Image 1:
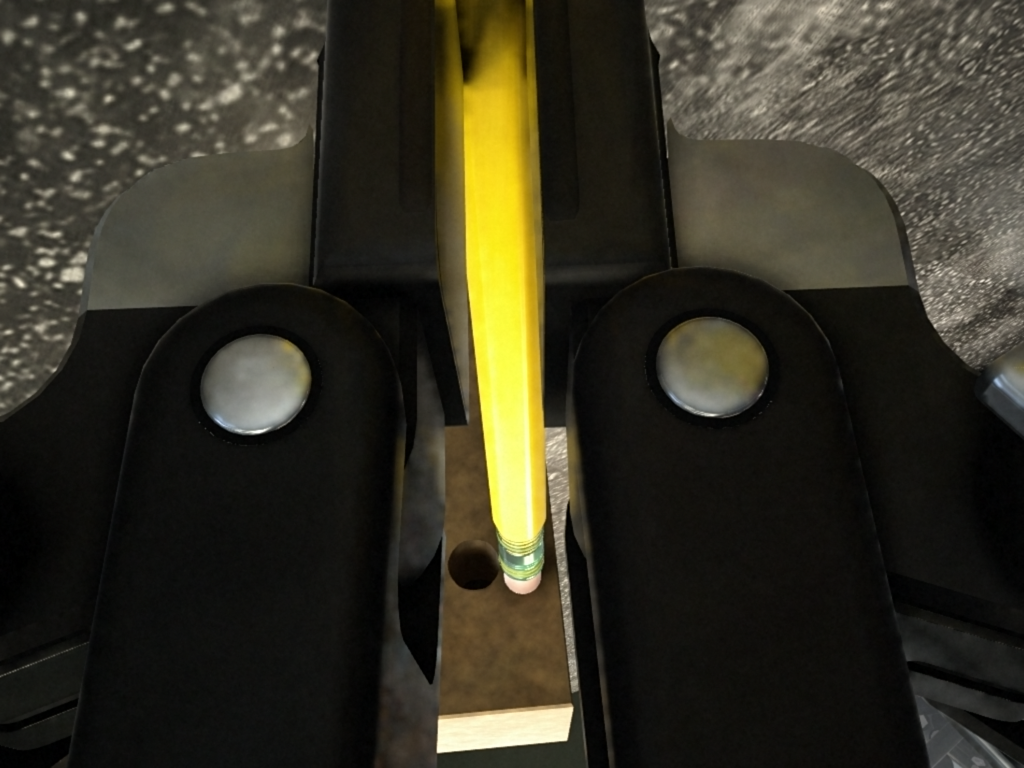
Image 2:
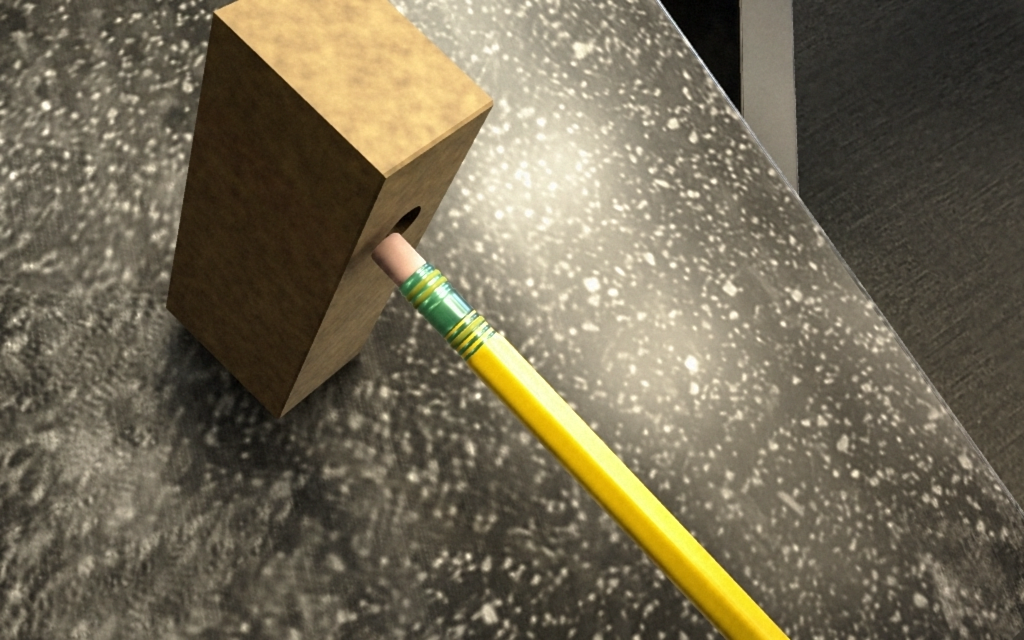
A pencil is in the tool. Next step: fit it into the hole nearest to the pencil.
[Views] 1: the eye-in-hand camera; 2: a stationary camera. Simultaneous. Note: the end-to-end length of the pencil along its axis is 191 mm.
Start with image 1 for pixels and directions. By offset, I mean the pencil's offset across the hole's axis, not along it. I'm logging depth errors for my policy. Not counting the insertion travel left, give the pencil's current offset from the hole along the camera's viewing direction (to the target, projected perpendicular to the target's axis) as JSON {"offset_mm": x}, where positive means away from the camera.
{"offset_mm": -3.6}
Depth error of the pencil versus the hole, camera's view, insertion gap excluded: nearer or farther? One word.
nearer
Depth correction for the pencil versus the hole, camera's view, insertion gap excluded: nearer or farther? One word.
farther
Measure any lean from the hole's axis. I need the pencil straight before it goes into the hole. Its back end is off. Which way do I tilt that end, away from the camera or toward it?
Toward the camera.
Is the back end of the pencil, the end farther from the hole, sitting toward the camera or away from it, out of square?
Away from it
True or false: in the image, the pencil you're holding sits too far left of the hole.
False
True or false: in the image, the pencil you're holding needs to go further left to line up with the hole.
True
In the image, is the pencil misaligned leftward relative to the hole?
No
